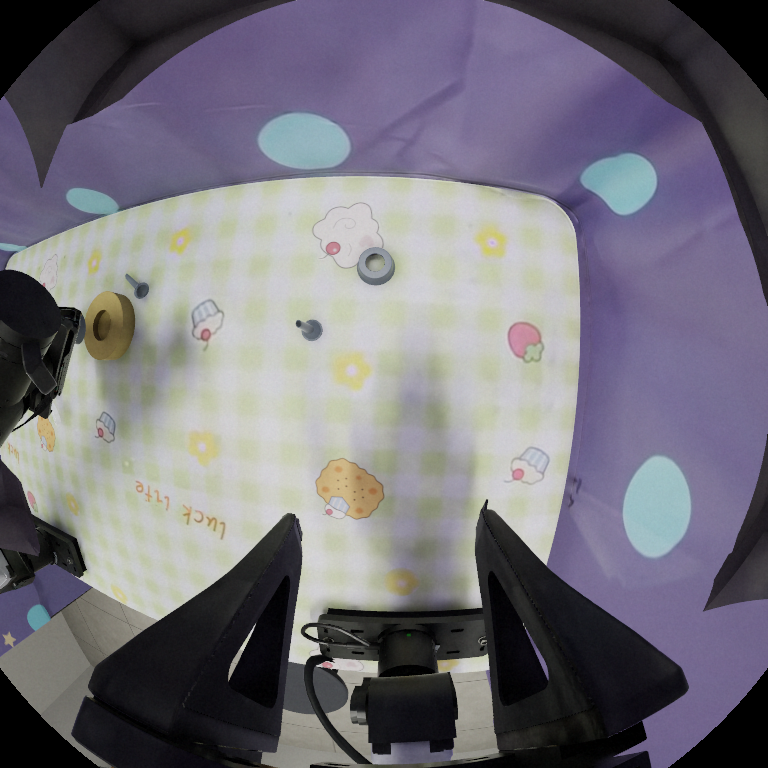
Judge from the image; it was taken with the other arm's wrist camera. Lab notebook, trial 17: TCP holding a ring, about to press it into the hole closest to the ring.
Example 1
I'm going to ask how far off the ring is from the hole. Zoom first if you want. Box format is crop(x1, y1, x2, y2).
crop(40, 280, 140, 380)
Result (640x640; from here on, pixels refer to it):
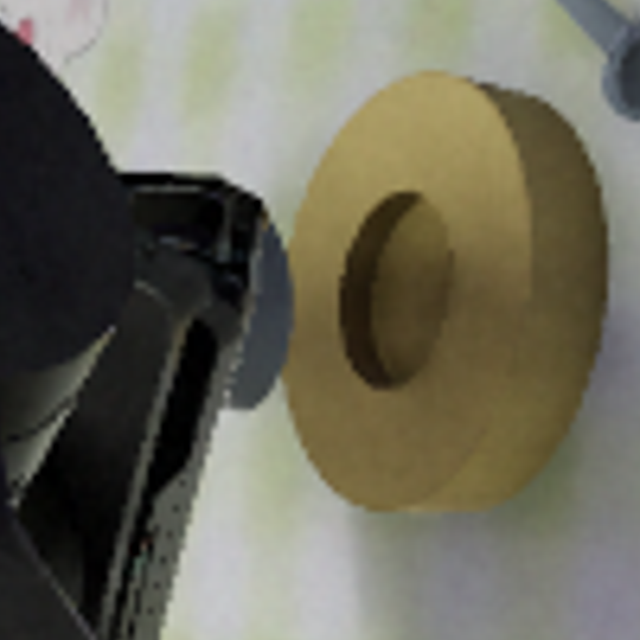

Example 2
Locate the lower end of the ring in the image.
[243, 308]

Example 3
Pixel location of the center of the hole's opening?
[393, 289]

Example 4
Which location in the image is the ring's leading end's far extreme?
[195, 302]

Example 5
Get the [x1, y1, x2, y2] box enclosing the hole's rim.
[339, 190, 451, 389]

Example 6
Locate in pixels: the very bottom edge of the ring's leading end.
[239, 411]

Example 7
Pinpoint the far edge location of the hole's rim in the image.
[340, 283]

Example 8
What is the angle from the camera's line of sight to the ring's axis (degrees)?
56°

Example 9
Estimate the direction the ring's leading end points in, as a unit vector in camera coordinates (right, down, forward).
[0.06, -0.16, 0.99]

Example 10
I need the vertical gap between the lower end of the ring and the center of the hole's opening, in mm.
36 mm

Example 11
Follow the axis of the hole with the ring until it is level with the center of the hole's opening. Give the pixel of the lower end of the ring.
[382, 324]

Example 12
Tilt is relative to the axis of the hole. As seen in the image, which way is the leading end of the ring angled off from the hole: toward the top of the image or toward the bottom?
top

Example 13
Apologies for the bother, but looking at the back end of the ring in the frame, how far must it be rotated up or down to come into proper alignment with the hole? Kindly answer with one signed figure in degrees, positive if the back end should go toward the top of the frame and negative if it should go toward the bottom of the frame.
+7°

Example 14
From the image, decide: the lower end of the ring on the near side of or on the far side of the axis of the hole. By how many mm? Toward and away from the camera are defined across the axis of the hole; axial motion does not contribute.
far side, 2 mm

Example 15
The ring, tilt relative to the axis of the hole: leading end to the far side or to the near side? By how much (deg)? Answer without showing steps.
near side, 1°

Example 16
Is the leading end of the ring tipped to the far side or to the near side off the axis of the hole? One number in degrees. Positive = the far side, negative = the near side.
-1
